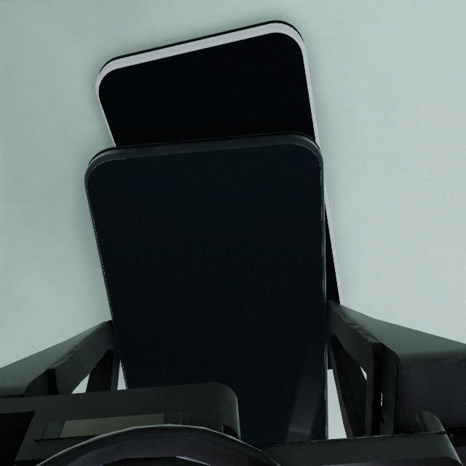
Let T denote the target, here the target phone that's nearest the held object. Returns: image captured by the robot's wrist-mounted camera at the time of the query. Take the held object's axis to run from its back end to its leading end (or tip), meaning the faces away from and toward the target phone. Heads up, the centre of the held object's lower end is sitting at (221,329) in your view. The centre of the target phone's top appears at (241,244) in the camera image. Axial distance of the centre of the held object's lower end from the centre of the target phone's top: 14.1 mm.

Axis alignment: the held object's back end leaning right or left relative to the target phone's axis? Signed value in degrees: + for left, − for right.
-0.8

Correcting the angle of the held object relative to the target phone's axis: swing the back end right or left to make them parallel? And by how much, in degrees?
Left, 0.8°

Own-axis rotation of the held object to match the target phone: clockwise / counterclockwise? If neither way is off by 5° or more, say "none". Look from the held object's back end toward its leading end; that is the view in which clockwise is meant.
Counterclockwise

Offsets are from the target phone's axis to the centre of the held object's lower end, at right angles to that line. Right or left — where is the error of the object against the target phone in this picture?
Left

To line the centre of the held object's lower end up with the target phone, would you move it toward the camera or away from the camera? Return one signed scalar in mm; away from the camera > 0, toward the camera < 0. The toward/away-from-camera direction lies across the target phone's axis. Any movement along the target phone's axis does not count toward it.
-30

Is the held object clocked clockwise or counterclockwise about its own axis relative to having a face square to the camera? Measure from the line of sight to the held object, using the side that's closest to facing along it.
Counterclockwise

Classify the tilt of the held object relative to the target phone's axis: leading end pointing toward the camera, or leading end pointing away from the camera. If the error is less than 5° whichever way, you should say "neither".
Away

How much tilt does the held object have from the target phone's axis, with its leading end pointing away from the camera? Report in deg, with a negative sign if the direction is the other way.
7.5
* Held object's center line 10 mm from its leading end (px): (222,344)
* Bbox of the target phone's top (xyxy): [88, 25, 350, 391]
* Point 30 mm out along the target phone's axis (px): (243,292)
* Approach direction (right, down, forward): [-0.01, -0.52, 0.85]
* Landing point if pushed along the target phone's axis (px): (222,306)
